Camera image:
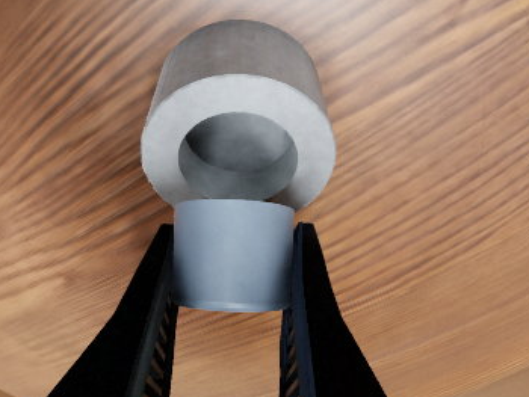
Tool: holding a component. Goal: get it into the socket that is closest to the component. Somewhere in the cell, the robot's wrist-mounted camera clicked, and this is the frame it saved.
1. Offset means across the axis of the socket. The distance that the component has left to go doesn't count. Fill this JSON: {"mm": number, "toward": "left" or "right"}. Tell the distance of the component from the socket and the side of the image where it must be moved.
{"mm": 0.7, "toward": "right"}
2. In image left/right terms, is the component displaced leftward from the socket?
Yes
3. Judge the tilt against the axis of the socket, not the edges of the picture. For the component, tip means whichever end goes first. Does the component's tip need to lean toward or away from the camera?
It needs to lean away from the camera.
